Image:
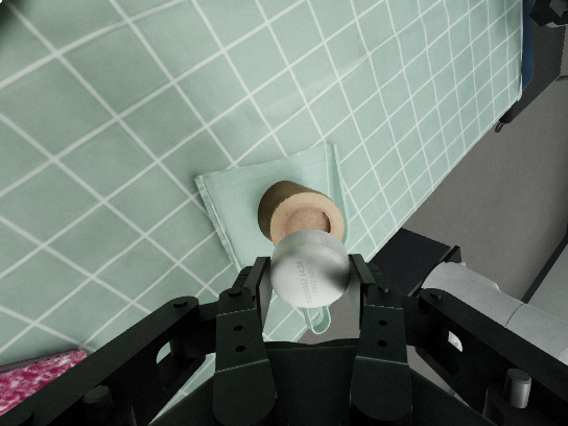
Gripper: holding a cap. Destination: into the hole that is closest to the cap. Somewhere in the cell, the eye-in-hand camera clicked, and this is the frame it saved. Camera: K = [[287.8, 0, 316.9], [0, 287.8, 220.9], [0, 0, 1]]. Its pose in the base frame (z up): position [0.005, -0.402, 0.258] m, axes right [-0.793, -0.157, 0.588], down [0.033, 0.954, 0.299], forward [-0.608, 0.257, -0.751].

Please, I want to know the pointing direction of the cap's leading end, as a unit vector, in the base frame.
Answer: [-0.51, -0.27, -0.82]

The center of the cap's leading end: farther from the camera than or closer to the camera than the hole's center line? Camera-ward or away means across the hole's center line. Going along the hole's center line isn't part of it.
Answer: closer

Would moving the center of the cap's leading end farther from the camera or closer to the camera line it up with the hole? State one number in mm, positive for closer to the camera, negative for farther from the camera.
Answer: -15.3

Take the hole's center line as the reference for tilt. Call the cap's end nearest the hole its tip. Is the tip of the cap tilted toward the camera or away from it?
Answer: toward

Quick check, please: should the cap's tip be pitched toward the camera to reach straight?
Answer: No

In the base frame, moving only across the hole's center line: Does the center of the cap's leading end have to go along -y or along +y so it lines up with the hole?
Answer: +y

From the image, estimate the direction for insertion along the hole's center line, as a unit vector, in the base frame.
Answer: [-0.50, 0.00, -0.86]

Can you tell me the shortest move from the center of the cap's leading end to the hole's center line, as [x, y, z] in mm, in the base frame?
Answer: [-7.3, 13.1, 4.2]

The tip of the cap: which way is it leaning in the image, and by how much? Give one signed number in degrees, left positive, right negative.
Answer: -7.0°

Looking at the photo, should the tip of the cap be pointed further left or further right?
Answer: It should be pointed further left.

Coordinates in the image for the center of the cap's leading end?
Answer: x=309, y=260

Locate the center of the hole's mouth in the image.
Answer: x=307, y=229

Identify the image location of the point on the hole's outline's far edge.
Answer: x=312, y=250

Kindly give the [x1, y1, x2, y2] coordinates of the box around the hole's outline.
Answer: [283, 205, 330, 251]

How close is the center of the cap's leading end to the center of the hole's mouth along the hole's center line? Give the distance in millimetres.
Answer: Can't tell exactly from this far: probably 91 to 118 mm. A closer look would settle it.

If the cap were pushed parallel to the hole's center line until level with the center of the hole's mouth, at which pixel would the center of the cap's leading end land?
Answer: x=300, y=213
